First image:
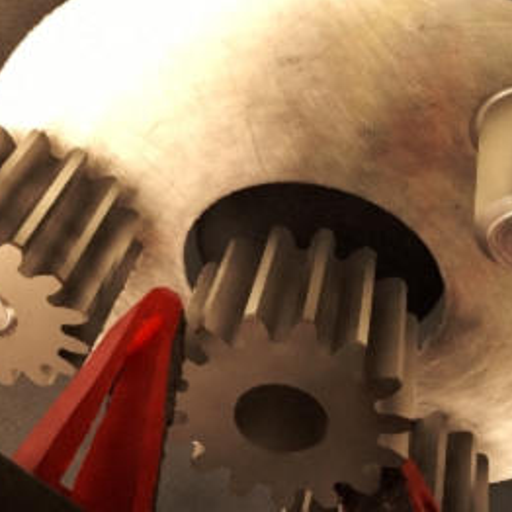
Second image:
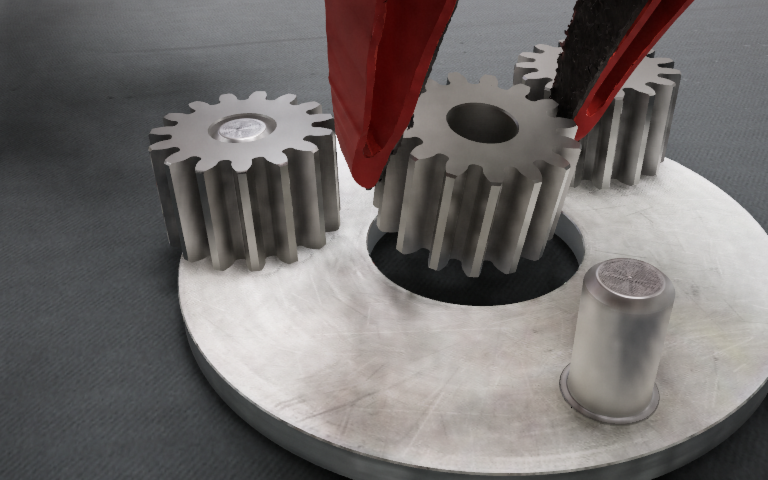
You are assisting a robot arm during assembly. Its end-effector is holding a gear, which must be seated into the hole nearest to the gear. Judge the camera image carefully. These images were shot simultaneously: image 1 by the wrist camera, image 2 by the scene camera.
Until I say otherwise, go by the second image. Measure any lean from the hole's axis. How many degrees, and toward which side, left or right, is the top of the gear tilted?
7.7 degrees, right
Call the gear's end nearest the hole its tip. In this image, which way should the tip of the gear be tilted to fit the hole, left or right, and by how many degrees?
Right, 7.7 degrees
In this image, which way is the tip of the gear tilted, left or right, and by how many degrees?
Left, 7.7 degrees
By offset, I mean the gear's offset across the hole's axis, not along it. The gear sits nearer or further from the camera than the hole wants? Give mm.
Further, 1.5 mm.
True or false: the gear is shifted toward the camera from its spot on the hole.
False
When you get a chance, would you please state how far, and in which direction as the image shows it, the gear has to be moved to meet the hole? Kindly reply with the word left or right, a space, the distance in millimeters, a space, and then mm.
right 2.9 mm
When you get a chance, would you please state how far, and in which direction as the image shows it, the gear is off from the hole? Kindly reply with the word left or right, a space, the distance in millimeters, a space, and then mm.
left 2.9 mm
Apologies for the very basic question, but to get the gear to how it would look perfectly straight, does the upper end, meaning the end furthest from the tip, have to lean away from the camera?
Yes
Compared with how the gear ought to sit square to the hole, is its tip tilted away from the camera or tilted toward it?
Away from the camera
